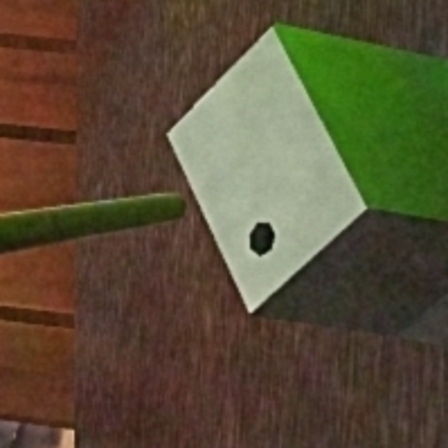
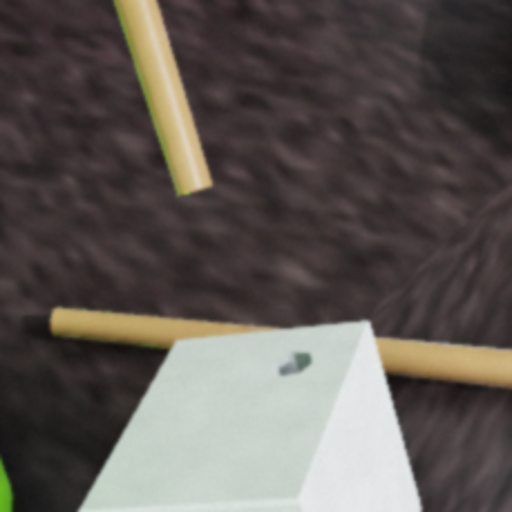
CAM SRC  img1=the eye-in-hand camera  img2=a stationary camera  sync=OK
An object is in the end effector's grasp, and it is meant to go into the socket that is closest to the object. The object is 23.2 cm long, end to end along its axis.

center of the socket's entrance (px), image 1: (261,238)
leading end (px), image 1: (172,206)
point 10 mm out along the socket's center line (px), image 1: (213,230)
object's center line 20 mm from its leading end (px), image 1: (106,217)
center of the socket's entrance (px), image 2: (292,363)
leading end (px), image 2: (196,190)
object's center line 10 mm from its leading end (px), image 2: (170,110)
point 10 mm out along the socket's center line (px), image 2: (270,296)
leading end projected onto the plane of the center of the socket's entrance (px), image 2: (251,356)
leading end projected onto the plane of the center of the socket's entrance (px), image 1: (294,227)
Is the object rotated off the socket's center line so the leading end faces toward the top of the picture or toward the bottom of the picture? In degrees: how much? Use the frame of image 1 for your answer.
up, 9°
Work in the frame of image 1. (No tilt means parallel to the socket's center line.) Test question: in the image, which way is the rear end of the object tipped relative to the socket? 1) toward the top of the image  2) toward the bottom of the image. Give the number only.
2
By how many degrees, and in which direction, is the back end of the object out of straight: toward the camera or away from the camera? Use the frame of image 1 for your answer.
22°, toward the camera
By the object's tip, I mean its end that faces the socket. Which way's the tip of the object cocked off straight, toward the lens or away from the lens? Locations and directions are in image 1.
Away
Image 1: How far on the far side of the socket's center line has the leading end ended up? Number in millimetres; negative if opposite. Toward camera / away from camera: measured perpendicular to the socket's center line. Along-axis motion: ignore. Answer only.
-6
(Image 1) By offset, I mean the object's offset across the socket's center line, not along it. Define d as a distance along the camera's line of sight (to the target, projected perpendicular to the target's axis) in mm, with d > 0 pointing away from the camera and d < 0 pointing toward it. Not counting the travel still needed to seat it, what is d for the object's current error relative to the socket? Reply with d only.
-6
